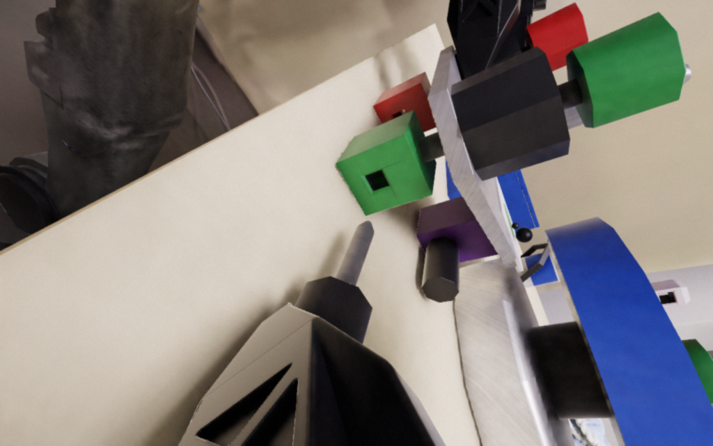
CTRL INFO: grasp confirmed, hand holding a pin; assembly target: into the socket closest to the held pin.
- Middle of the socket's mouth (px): (376, 181)
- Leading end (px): (368, 223)
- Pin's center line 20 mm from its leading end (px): (348, 272)
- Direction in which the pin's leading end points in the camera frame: [0.25, -0.55, 0.80]
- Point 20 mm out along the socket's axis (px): (362, 214)
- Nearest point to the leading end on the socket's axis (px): (360, 219)
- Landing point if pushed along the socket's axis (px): (383, 184)
